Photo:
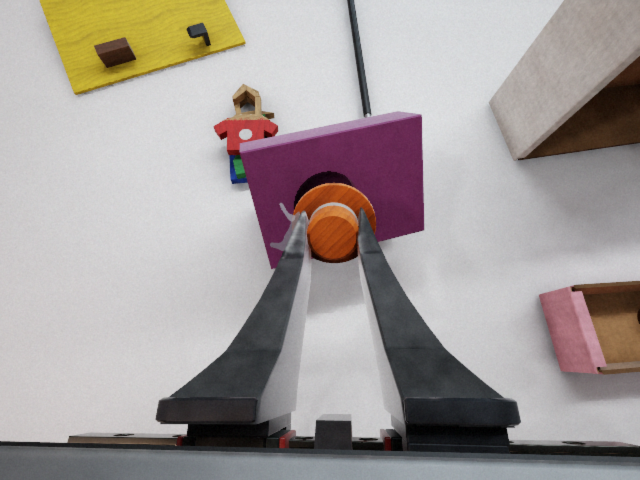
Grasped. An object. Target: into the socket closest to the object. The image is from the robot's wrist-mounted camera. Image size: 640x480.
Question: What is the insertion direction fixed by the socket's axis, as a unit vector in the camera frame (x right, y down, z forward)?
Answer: [-0.21, -0.41, 0.89]

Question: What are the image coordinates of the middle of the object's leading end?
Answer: [333, 223]

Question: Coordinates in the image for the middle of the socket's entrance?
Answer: [327, 204]

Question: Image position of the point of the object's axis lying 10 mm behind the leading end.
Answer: [333, 232]

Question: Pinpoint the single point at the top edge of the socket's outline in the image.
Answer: [327, 171]

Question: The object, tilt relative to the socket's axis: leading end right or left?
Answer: Right

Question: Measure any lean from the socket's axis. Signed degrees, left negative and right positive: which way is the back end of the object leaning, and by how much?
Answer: -16°

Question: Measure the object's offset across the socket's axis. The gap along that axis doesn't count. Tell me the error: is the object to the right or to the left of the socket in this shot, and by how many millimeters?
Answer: To the left, 6.4 millimeters

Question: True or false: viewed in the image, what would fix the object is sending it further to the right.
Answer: True

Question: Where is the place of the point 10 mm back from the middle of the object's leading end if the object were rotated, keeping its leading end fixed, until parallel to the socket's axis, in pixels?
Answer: [340, 232]

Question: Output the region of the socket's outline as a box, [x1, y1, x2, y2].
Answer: [294, 171, 359, 235]

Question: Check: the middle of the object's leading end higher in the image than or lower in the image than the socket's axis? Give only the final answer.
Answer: Higher
